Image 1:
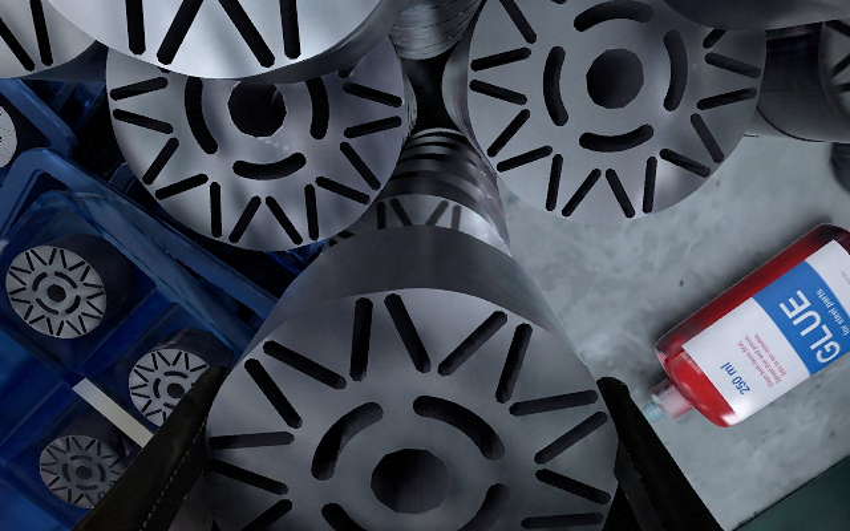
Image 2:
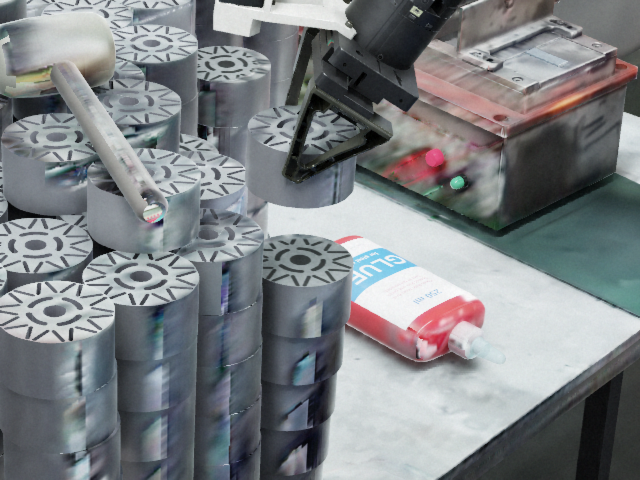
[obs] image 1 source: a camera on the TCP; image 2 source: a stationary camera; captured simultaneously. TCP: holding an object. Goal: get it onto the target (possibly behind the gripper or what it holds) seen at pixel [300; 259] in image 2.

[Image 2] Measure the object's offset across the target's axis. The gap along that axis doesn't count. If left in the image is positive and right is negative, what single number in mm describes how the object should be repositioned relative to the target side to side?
-3.4 mm
